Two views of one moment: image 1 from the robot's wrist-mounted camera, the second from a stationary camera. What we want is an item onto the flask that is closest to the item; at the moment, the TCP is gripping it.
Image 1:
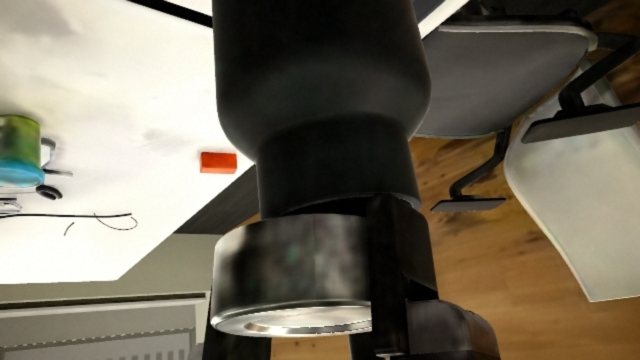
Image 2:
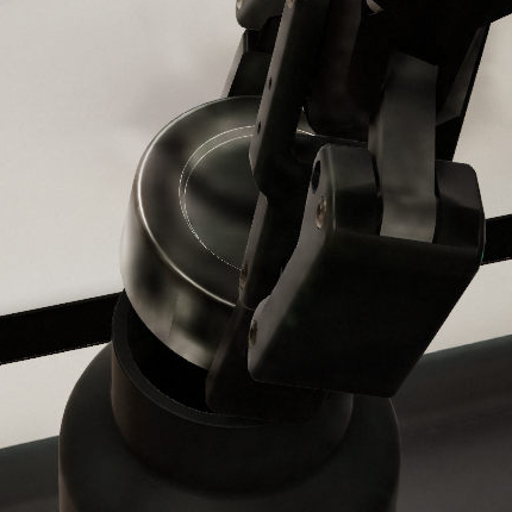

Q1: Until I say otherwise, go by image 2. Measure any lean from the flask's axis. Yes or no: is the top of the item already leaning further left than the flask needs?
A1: no
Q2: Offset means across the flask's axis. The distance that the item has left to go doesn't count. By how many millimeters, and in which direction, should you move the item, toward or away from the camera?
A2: 9.1 mm toward the camera
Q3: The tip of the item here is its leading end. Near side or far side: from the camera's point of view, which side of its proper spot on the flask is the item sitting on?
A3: Far side
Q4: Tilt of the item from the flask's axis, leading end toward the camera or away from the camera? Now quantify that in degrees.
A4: 0°
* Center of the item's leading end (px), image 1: (311, 248)
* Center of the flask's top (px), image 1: (341, 220)
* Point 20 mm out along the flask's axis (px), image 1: (351, 287)
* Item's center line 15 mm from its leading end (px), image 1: (313, 299)
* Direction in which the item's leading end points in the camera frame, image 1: [-0.05, -0.89, 0.45]
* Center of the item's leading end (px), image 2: (260, 271)
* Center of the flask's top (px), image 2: (234, 328)
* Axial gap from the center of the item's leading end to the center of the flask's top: 7.1 mm
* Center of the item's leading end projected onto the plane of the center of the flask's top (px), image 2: (259, 294)
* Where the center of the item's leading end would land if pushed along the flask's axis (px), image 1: (309, 225)
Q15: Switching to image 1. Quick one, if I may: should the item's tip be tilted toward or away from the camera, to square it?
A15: Toward
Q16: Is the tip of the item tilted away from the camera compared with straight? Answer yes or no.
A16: yes
